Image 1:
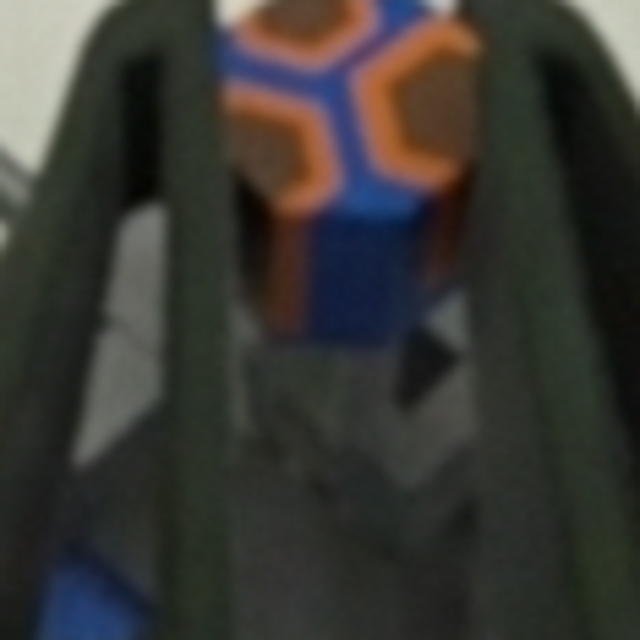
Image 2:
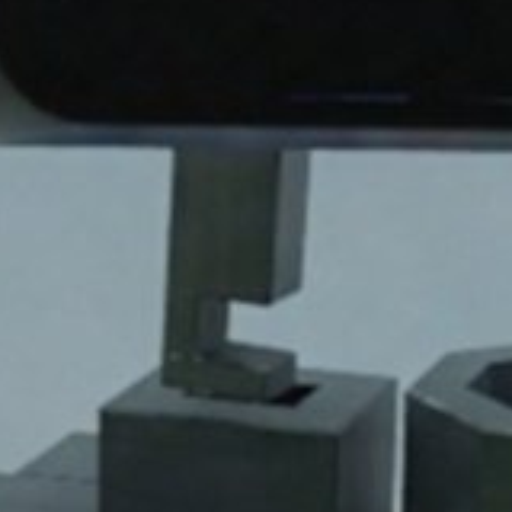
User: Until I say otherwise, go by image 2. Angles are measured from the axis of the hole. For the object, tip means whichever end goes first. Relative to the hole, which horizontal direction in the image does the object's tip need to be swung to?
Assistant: Right
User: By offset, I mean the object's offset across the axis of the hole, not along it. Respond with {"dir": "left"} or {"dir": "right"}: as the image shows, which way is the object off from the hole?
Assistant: {"dir": "left"}
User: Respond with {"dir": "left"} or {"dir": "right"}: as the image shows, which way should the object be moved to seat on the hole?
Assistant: {"dir": "right"}
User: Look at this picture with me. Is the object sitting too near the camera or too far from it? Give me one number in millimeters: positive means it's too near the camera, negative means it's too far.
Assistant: +8.7 mm
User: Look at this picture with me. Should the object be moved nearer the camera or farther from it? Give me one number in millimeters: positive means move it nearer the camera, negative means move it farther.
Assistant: -8.7 mm
